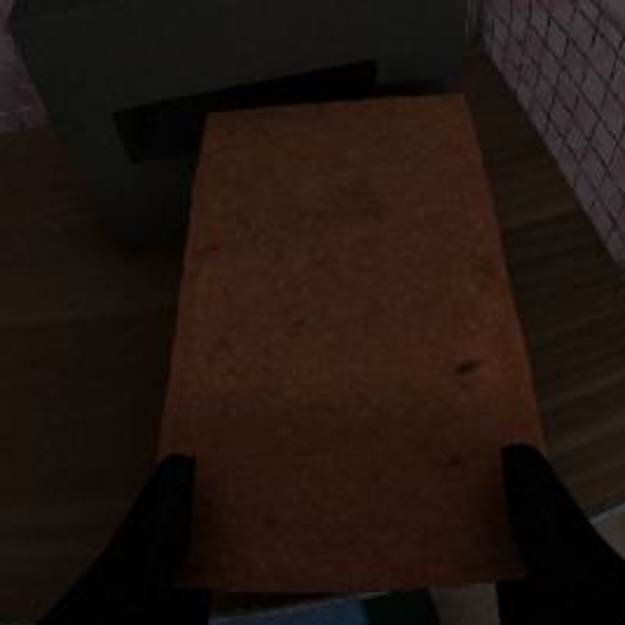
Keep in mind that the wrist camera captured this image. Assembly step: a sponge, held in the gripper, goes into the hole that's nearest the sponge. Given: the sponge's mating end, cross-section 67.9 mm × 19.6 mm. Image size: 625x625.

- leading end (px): (336, 122)
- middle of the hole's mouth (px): (248, 116)
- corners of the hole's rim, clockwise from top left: (108, 109), (376, 58), (376, 120), (132, 167)
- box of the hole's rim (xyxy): [108, 58, 376, 167]
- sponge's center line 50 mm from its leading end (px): (342, 287)
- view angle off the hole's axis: 45 degrees
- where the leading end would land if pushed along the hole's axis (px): (330, 103)
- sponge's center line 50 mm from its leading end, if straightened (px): (387, 283)
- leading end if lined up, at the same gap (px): (252, 136)
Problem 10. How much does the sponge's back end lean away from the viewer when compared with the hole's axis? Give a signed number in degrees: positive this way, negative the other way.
-2
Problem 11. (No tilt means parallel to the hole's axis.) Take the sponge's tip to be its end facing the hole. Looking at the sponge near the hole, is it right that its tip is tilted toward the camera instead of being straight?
No
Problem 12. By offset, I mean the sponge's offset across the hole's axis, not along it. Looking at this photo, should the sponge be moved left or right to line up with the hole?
It should be moved left.
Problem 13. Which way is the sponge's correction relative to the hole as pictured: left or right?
Left
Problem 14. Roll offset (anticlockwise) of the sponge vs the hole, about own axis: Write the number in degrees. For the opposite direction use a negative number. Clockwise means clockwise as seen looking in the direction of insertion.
1
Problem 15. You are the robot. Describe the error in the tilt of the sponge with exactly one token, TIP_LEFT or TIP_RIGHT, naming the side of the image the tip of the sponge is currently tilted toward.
TIP_RIGHT
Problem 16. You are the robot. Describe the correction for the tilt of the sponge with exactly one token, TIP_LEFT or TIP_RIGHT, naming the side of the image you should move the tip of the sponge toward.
TIP_LEFT
